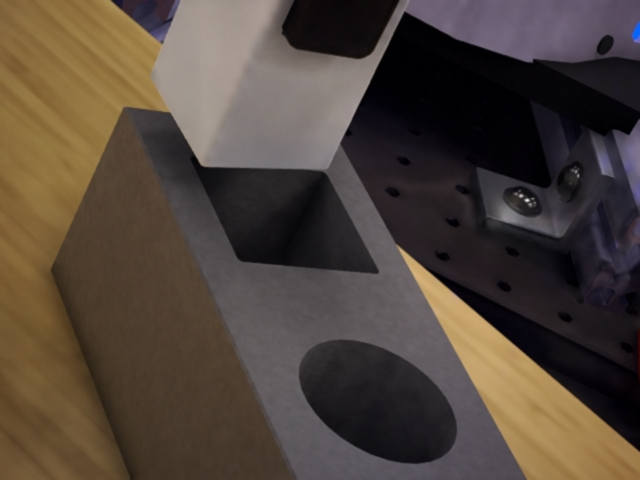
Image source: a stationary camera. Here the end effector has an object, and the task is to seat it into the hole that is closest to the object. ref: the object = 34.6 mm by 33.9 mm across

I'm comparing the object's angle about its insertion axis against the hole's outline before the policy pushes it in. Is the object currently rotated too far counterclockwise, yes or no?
Yes.
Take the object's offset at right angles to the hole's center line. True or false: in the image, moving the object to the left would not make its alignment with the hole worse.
False
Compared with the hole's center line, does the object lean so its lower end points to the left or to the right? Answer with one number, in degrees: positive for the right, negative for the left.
+1.7
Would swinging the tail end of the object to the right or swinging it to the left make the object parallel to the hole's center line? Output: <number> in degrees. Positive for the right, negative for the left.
+1.7
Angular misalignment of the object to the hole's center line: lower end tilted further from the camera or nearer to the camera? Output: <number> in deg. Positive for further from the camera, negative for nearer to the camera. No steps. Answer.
+1.5
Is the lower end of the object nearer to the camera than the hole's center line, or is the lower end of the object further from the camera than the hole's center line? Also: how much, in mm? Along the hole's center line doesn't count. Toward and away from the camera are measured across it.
8 mm further
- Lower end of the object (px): (237,123)
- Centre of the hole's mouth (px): (284,214)
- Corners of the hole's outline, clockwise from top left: (188,155), (325,171), (380,274), (238,261)
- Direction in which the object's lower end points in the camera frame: [-0.37, 0.75, 0.56]
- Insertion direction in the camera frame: [-0.40, 0.75, 0.53]
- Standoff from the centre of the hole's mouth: 12 mm
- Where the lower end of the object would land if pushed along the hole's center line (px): (219,161)
